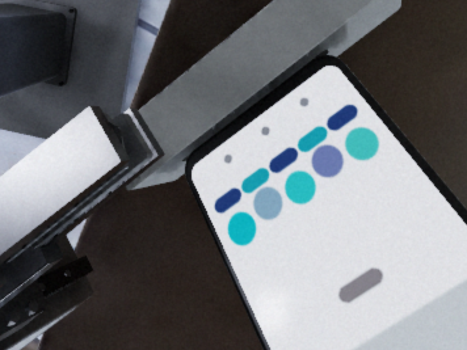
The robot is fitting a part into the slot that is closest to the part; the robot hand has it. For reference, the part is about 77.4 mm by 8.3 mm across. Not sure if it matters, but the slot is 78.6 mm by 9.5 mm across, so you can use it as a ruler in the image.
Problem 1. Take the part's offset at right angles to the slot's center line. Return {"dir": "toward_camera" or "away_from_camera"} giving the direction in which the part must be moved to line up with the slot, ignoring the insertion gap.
{"dir": "away_from_camera"}
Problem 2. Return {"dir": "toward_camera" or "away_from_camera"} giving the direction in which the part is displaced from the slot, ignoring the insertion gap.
{"dir": "toward_camera"}
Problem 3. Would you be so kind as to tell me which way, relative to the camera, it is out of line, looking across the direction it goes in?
Toward the camera
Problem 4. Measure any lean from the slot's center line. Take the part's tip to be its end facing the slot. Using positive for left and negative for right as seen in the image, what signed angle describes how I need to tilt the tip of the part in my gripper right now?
3°
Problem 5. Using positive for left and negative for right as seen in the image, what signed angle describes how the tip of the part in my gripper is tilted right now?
-3°
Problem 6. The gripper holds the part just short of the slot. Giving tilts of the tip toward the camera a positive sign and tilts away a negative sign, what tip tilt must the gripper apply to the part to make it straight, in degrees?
+13°
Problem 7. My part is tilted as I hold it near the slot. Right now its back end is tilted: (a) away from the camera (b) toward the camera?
b
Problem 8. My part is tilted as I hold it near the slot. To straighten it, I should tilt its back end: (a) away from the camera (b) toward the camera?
a
